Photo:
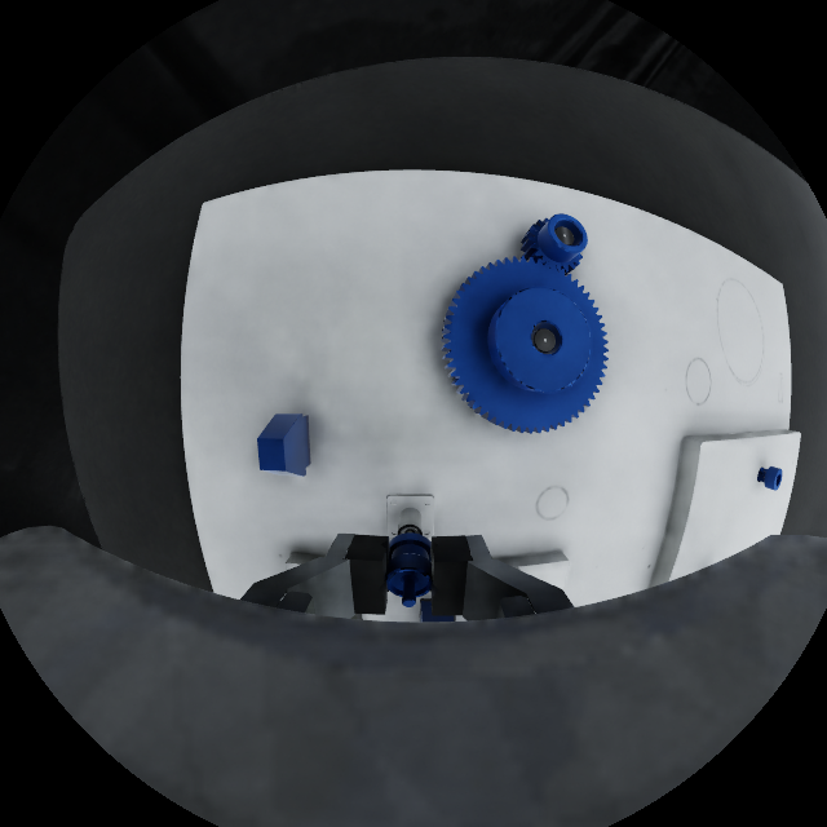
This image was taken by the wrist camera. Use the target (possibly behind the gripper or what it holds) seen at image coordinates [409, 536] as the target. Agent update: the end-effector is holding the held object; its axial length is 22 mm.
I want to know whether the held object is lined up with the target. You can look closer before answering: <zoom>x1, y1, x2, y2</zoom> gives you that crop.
<zoom>330, 500, 470, 640</zoom>
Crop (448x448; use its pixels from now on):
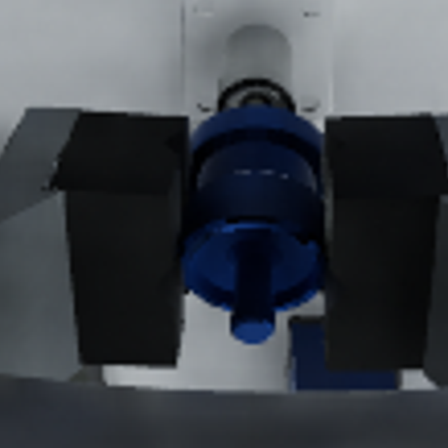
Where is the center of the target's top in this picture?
x=255, y=116
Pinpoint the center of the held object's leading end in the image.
x=257, y=157
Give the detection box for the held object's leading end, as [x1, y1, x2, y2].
[183, 101, 330, 208]
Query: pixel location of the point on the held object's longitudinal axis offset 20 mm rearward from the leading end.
x=251, y=312
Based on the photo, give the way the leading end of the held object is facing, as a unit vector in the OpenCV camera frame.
[0.01, -0.30, 0.95]
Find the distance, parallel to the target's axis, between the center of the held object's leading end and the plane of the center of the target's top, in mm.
5.9 mm
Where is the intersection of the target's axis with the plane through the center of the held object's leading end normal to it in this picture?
x=254, y=143
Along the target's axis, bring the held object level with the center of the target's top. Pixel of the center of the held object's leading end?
x=258, y=130
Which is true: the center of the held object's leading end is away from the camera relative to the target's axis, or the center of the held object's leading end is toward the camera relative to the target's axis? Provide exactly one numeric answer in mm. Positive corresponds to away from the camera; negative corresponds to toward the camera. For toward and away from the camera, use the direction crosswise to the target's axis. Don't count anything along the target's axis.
1.7
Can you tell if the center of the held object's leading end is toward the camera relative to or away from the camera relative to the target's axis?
Away
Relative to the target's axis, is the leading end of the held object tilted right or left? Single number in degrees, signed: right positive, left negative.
0
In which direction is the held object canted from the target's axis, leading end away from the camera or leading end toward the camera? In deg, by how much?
Toward, 12°
